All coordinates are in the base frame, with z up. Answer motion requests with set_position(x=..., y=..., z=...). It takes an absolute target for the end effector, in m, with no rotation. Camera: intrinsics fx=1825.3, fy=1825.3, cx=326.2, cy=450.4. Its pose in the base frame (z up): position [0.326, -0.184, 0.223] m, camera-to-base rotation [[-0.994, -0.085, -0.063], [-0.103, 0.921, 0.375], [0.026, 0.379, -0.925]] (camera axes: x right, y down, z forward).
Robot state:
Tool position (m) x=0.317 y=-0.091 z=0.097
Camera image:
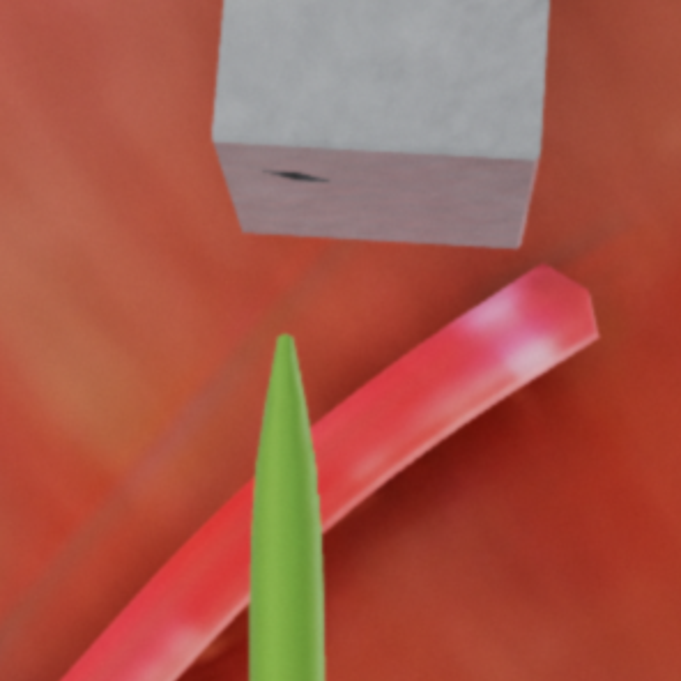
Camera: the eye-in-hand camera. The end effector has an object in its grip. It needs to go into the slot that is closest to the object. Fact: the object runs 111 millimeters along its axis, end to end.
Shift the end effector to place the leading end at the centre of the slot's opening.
set_position(x=0.317, y=-0.103, z=0.087)
